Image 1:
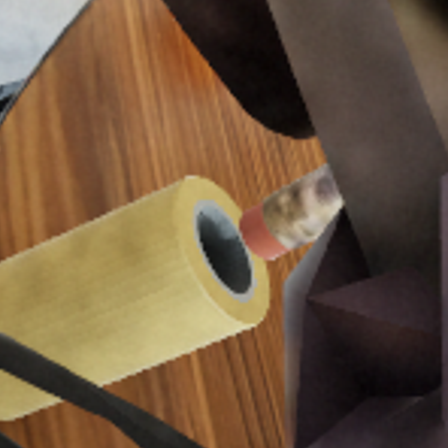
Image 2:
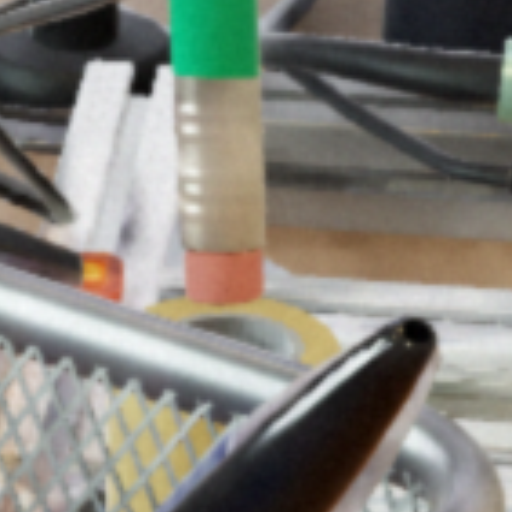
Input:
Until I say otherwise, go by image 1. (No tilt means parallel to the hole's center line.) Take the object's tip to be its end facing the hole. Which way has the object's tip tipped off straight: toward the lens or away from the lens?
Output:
Away from the lens, by 13°.
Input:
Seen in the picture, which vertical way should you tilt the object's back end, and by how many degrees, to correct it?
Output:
Down, 4°
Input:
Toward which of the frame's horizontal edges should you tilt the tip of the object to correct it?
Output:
Toward the top edge
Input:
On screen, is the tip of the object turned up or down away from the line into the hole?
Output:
down
